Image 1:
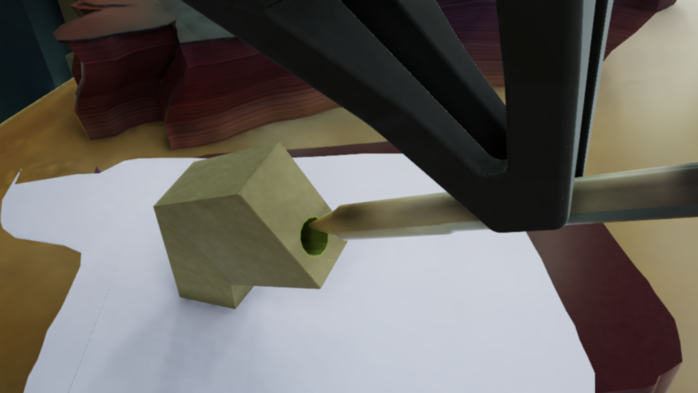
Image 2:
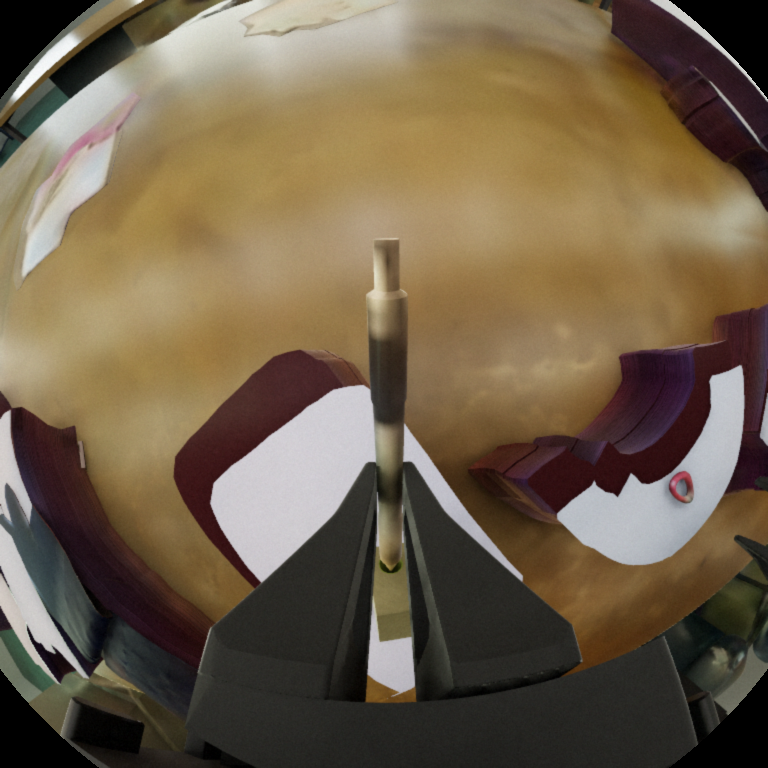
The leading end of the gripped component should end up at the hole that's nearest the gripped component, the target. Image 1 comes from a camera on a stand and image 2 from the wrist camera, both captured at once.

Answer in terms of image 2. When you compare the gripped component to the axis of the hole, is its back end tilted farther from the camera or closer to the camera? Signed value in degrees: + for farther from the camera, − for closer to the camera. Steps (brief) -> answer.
If it were straight, the gripped component would be seen about 29° from end-on
It's seen about 28° from end-on
Its back end leans 29 - 28 = 1° closer to the camera, so its leading end points farther from the camera
Answer: -1
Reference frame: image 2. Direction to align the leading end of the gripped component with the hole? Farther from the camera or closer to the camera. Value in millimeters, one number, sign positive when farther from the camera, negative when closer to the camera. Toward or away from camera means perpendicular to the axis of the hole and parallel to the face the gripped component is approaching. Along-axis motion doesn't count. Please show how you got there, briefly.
Image 2: leading end at [390, 569], hole at [390, 563]
Image 1: leading end at [310, 225], hole at [314, 236]
Let g be the gap along the axis, d the offset away from image 2's camera, and s the offset to the right in image 2
s ≈ -0.1 mm
In image 2 it looks -3.0 mm out along the axis: 0.5 g + 0.86 d = -3.0
In image 1 it looks -3.2 mm across the axis (down is positive): 0.8 d + 0.59 s = -3.2
Solving: g = 0.8 mm, d = -3.9 mm
Answer: 3.9
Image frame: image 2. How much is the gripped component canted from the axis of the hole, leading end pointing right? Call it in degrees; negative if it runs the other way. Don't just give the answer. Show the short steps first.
Leading end at [390, 569]
50 mm back along its center line: [390, 505]
If it were straight, that would be at [390, 503]
The difference has a component of 0.0 px right
At about 2.76 px/mm, that's 0.0 / 2.76 = 0.0 mm
Its back end leans asin(0.0 / 50) = 0° that way
Answer: 0
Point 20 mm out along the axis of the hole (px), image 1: [368, 234]
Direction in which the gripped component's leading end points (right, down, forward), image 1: [-0.74, 0.10, 0.67]
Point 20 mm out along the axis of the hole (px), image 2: [390, 541]
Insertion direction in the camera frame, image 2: [0.02, 0.88, 0.48]
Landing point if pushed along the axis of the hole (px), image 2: [390, 570]
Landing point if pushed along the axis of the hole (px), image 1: [308, 225]
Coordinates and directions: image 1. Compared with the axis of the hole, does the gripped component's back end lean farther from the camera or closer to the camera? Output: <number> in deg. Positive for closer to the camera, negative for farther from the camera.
1
